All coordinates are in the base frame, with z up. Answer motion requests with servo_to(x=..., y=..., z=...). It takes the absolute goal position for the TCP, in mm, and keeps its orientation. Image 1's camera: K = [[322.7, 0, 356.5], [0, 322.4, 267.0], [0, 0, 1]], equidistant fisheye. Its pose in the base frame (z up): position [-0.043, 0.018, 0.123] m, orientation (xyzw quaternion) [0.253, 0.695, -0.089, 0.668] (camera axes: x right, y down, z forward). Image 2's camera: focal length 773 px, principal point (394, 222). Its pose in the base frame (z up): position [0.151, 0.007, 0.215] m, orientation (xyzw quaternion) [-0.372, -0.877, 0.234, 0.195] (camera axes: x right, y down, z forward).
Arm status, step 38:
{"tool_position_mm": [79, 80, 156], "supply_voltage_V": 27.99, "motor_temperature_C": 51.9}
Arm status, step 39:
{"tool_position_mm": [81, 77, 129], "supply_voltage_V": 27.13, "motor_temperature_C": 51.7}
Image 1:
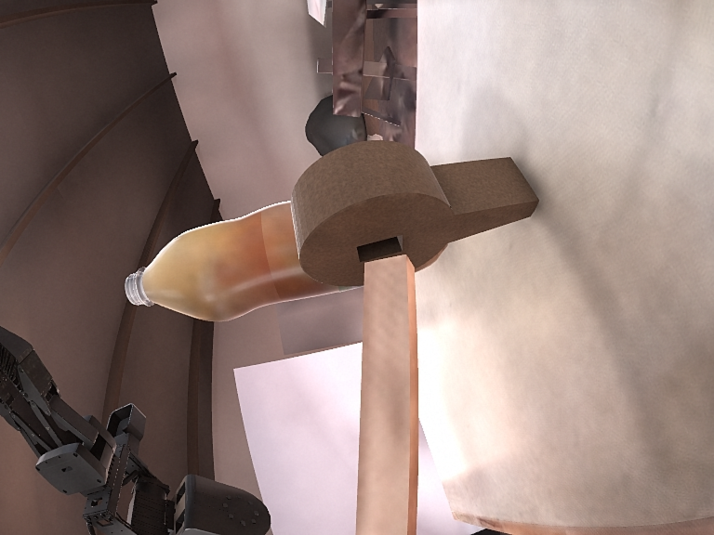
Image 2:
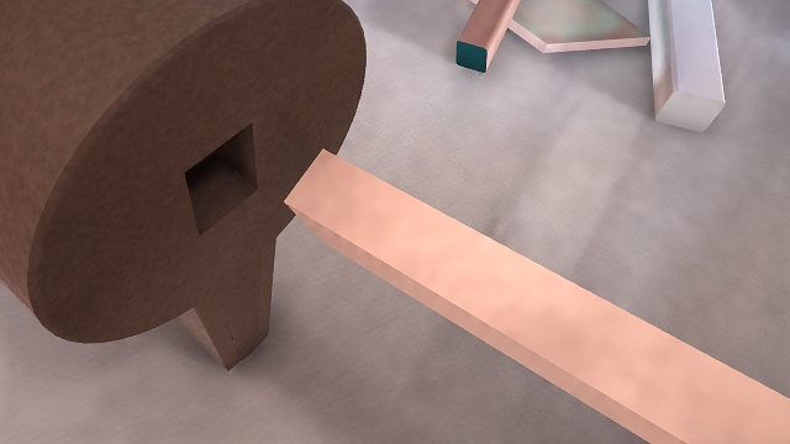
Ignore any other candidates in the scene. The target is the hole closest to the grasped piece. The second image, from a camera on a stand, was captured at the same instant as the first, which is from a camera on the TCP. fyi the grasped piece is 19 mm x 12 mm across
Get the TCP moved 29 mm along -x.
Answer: servo_to(x=52, y=77, z=129)
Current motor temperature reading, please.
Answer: 51.7 C
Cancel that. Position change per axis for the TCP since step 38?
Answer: [2, -3, -27]
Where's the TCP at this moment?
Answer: [81, 77, 129]
